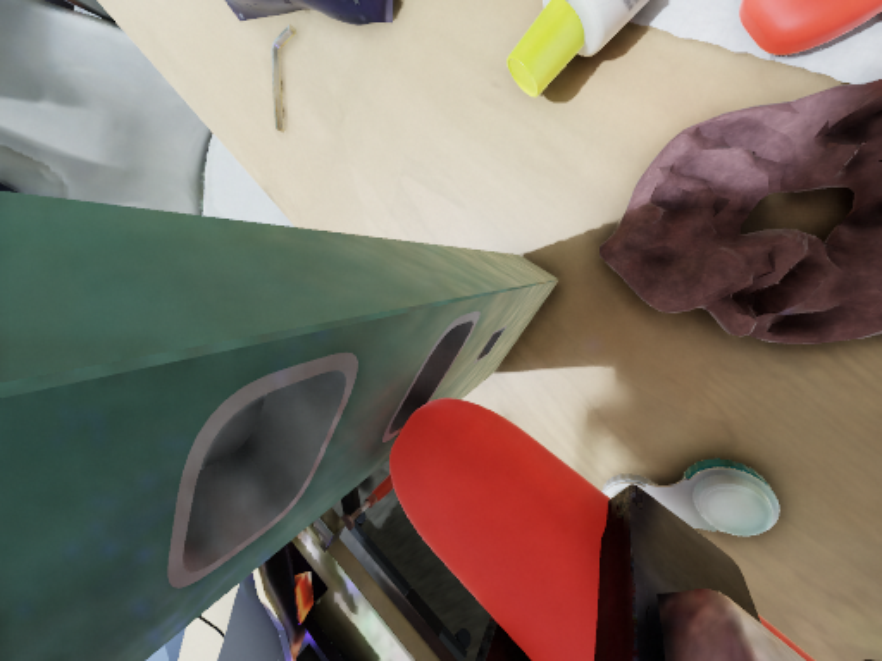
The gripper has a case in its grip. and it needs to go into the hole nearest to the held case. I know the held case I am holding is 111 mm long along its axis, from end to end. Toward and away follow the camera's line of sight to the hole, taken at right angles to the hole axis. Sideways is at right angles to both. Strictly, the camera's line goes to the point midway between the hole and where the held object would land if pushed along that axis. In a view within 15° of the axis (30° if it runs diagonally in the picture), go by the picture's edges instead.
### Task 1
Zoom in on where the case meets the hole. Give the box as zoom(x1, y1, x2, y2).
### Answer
zoom(190, 190, 650, 650)
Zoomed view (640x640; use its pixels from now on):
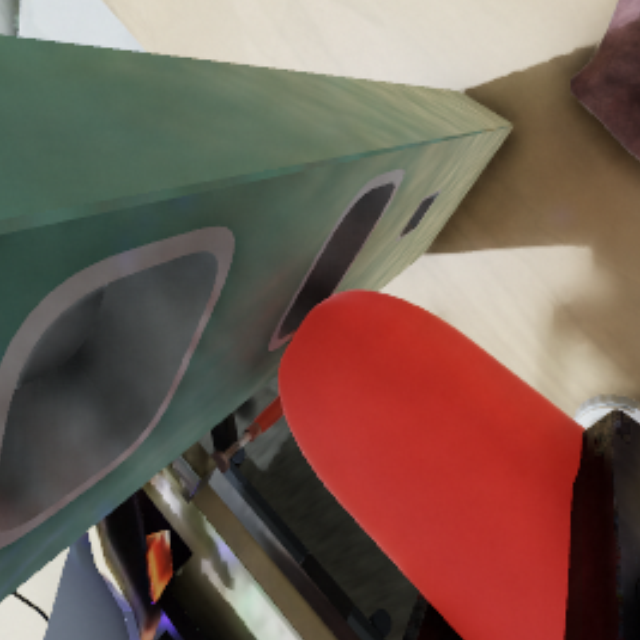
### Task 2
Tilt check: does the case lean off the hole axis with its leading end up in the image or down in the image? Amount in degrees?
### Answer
1° down
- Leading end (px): (303, 328)
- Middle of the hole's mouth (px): (335, 264)
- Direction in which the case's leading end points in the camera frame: [-0.76, -0.58, 0.30]
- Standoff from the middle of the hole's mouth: 2.5 mm
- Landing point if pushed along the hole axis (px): (294, 320)
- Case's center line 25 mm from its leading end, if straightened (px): (403, 425)
